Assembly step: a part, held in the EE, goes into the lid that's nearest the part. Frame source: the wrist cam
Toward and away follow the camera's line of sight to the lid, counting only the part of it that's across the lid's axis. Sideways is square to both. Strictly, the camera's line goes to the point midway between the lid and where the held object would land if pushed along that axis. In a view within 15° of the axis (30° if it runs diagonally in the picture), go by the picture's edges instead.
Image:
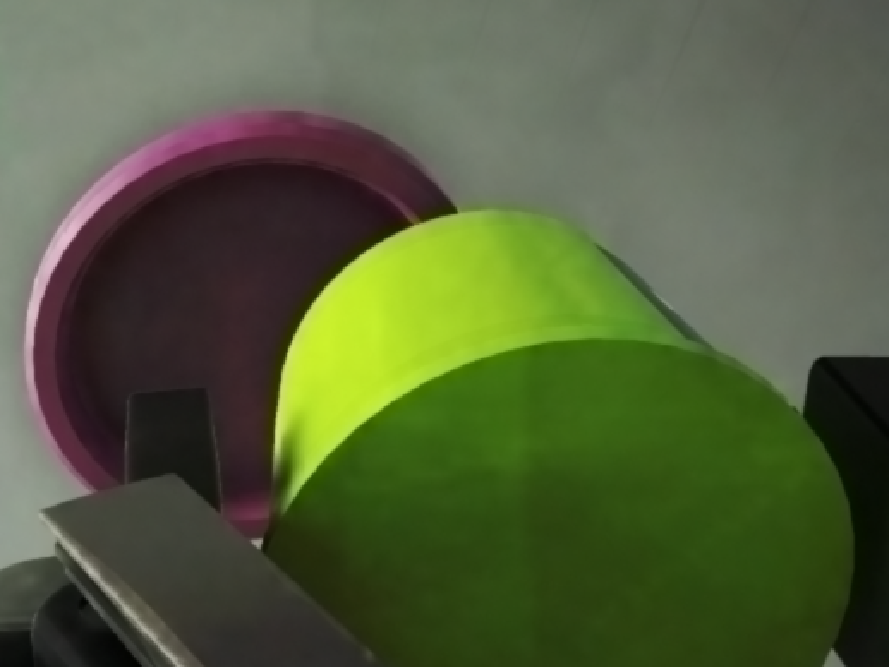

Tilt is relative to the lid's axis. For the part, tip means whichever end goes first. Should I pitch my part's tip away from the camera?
No.
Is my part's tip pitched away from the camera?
Yes.
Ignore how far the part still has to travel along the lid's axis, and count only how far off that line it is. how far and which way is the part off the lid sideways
19.5 mm right
